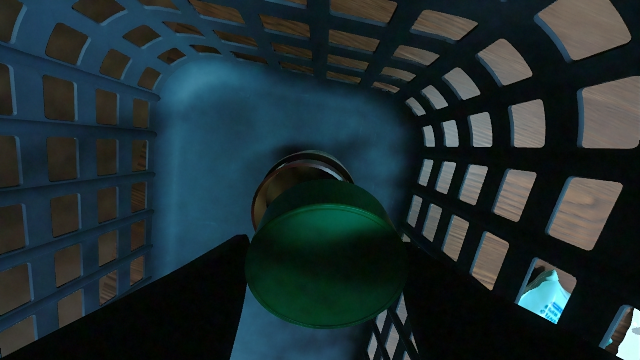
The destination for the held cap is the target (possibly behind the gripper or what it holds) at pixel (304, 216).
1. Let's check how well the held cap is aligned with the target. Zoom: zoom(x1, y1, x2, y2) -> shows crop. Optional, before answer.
zoom(220, 110, 470, 360)
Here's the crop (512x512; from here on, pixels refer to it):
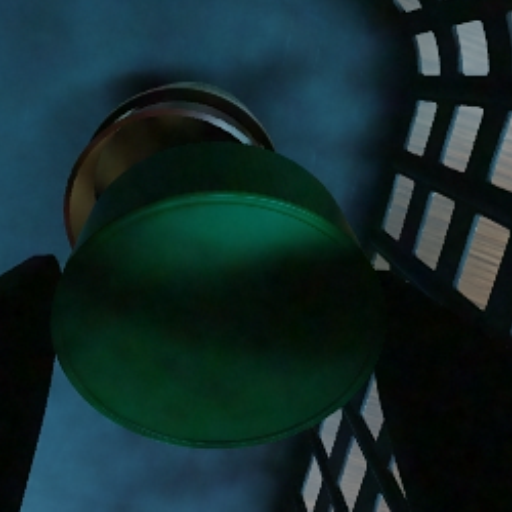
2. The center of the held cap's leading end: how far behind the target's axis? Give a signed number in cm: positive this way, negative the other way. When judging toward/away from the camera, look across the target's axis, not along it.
+0.8
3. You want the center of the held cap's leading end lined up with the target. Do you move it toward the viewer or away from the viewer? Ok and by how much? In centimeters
0.8 cm toward
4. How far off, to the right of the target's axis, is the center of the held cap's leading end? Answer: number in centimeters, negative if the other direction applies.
+1.3
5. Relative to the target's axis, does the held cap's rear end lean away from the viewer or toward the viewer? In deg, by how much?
10 deg away
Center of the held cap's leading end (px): [215, 266]
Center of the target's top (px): [172, 217]
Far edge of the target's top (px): [160, 316]
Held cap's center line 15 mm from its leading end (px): [217, 310]
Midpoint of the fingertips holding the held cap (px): [217, 283]
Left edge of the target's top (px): [62, 203]
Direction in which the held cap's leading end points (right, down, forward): [0.00, -0.36, 0.93]
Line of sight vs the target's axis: 22 deg
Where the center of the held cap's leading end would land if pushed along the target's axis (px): [215, 251]
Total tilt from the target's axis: 10 deg
